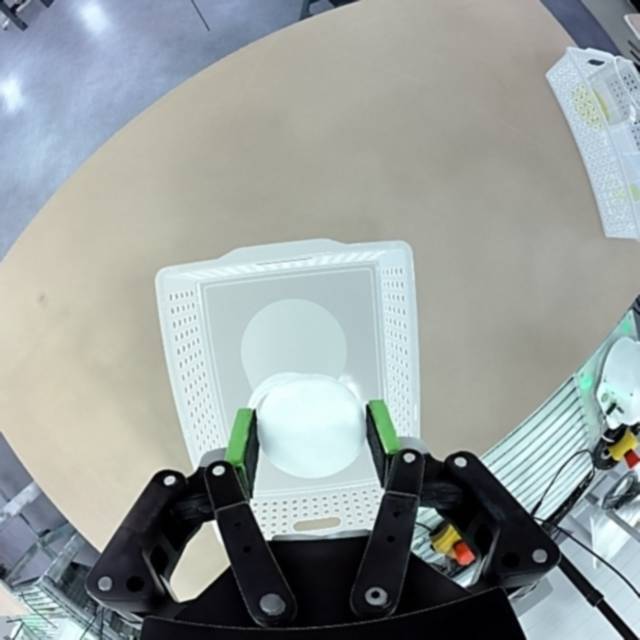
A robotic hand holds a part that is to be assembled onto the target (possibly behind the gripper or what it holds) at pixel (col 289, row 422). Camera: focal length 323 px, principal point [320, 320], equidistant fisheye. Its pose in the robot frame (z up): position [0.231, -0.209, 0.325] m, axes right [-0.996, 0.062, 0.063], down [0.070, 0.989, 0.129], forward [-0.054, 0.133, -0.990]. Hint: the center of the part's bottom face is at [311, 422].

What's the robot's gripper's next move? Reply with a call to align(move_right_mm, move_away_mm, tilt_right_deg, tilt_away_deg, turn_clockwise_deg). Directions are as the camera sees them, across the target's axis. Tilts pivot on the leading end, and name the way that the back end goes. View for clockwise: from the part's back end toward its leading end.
align(-11.3, 0.3, 1, 0, 0)
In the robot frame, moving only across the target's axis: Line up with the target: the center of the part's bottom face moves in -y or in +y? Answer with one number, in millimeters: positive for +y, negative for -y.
-0.5
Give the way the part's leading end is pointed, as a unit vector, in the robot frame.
[-0.02, 0.01, -1.00]
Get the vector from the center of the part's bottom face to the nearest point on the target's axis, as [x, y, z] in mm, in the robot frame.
[11.3, -0.5, 0.0]
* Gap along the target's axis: 1.1 mm
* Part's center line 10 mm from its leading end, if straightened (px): [312, 431]
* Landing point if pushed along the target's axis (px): [311, 421]
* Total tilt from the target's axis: 1 degree
